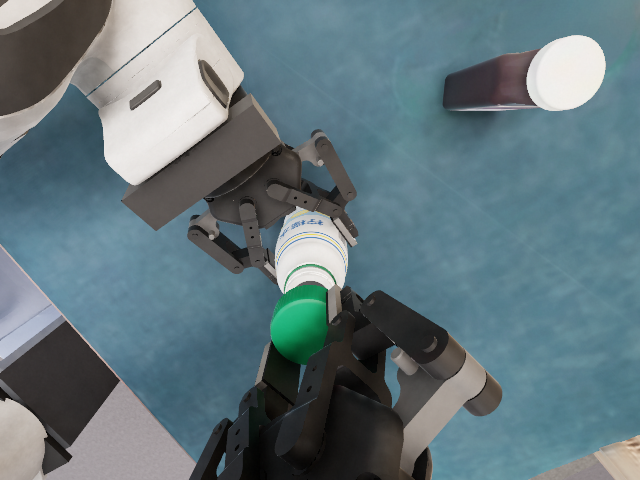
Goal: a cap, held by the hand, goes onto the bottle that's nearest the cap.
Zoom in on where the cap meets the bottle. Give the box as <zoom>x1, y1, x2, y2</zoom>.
<zoom>240, 230, 400, 390</zoom>
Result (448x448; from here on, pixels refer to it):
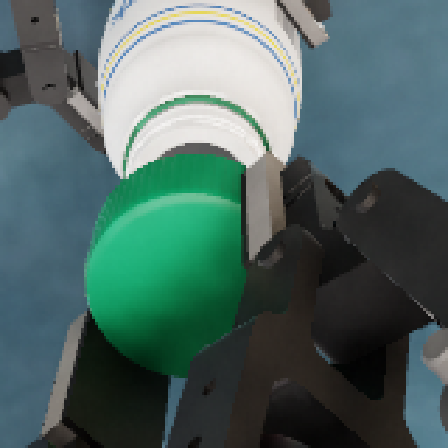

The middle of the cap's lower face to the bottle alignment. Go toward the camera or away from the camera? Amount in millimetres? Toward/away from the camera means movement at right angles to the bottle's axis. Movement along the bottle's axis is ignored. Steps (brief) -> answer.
Leading end at (196, 245), bottle at (197, 192)
Gap along the axis ≈ 37.7 mm
Pushed straight on, it lands at (197, 167)
Its miss has a component of 24.7 px toward the camera
Scale that way ≈ 3.79 px/mm
Offset = 24.7 / 3.79 = 6.5 mm
Final answer: away, 6.5 mm

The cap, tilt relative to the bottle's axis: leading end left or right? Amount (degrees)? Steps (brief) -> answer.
Leading end at (196, 245)
10 mm back along its center line: (193, 271)
If it were straight, that would be at (195, 271)
The difference has a component of 2.0 px left
At about 5.1 px/mm, that's 2.0 / 5.1 = 0.4 mm
Its rear end leans asin(0.4 / 10) = 2° that way, so its leading end points right
Final answer: right, 2°

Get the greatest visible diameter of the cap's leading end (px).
205 px

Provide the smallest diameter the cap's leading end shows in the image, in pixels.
181 px

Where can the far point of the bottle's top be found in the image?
(195, 255)

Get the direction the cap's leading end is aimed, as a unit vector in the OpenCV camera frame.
[0.03, -0.30, 0.95]
